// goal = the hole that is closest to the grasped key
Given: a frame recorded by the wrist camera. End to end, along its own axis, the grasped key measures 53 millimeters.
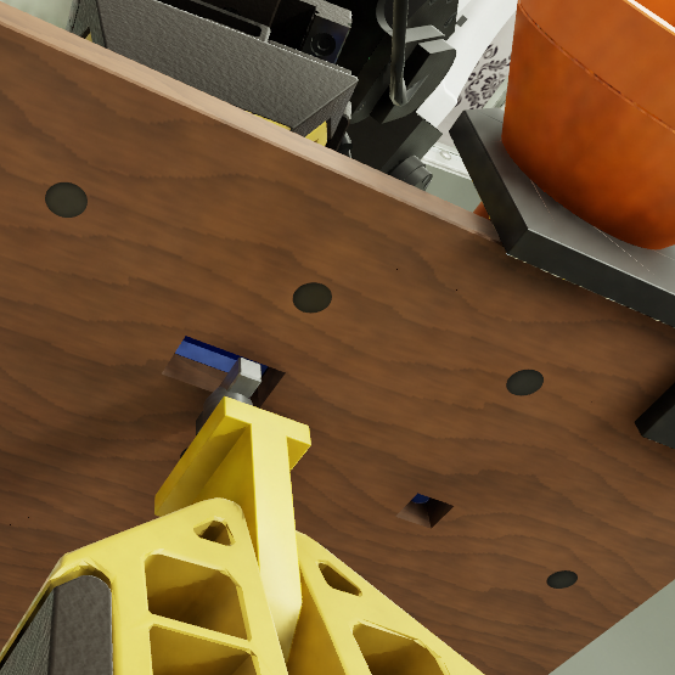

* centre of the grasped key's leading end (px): (227, 392)
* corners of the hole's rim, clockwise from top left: (185, 336), (284, 373), (259, 407), (162, 373)
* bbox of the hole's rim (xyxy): [162, 336, 284, 407]
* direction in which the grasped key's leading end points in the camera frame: [0.00, -0.60, 0.80]
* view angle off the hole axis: 43°
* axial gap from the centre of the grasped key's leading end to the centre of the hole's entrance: 1.8 mm
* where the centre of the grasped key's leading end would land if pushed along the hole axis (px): (227, 385)
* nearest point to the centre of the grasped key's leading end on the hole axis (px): (223, 380)

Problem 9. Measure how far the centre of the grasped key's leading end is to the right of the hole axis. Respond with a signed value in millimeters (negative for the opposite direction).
0.6

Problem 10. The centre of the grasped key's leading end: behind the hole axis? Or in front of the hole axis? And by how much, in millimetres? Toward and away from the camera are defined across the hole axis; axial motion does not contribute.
2.7 mm behind

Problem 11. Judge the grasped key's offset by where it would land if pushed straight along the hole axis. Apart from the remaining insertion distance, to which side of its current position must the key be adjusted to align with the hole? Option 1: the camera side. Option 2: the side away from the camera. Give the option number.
1

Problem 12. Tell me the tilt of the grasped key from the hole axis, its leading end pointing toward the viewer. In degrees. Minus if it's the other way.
-1

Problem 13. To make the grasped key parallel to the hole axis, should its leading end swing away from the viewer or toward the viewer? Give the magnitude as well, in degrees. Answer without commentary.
1° toward
